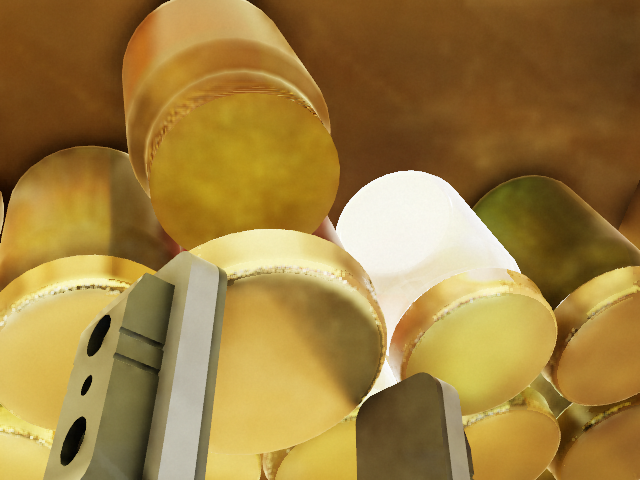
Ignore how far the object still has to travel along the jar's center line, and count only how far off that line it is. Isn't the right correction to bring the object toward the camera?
Yes
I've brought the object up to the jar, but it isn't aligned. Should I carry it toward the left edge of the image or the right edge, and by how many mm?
The right edge, 7.7 mm
